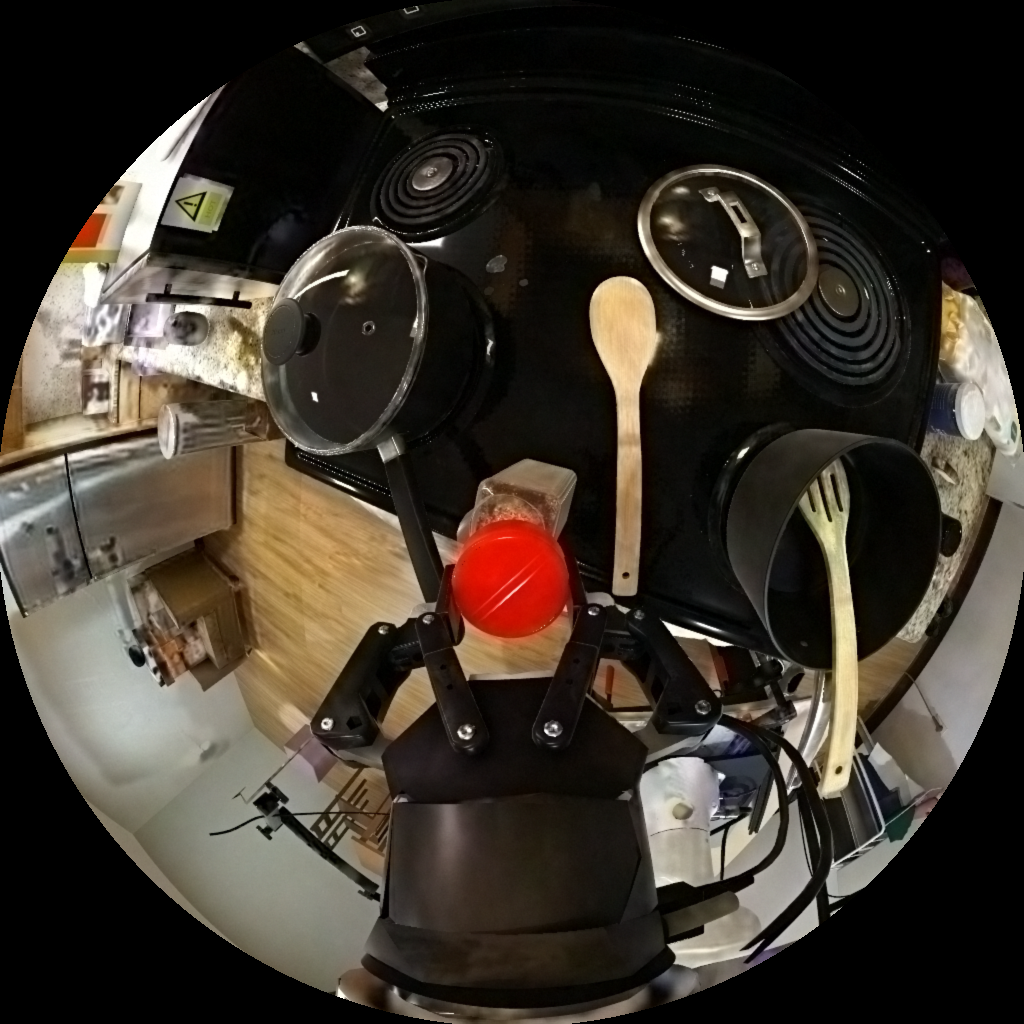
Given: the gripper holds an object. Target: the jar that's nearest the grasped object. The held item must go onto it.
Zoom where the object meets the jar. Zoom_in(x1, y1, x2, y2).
zoom_in(440, 450, 650, 660)
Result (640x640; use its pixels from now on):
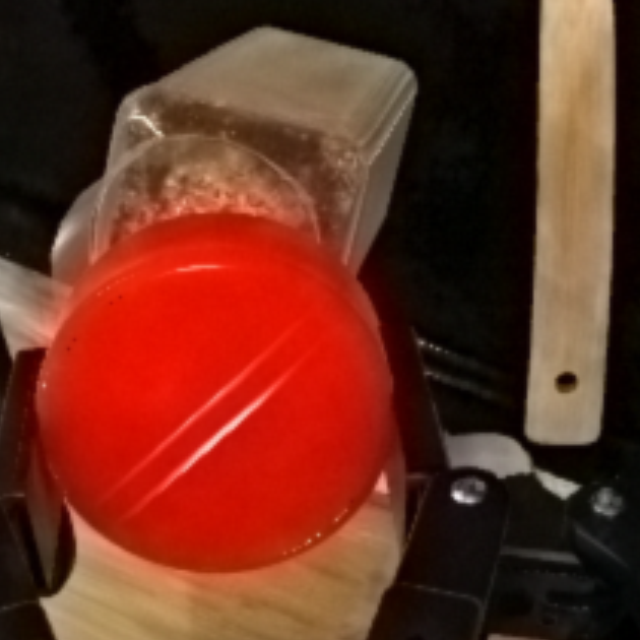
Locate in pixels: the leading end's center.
[218, 371]
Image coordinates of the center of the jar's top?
[168, 290]
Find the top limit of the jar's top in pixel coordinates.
[166, 164]
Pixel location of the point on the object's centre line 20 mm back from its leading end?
[214, 421]
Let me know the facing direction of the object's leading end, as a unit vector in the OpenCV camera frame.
[0.03, -0.22, 0.97]
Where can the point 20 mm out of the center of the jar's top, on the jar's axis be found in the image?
[130, 330]
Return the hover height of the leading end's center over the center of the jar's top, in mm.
25.2 mm
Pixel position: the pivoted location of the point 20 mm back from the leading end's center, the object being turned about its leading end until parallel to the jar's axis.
[180, 425]
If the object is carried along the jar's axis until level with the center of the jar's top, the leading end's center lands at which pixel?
[257, 316]
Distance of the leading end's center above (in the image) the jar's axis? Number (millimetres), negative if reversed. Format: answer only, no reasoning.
-3.3
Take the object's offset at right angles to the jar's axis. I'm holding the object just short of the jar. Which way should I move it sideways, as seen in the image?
Left.
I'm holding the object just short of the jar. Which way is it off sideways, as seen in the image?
Right.
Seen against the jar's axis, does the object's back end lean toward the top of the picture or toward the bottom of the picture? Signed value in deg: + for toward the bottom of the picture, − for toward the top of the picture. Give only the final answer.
-3
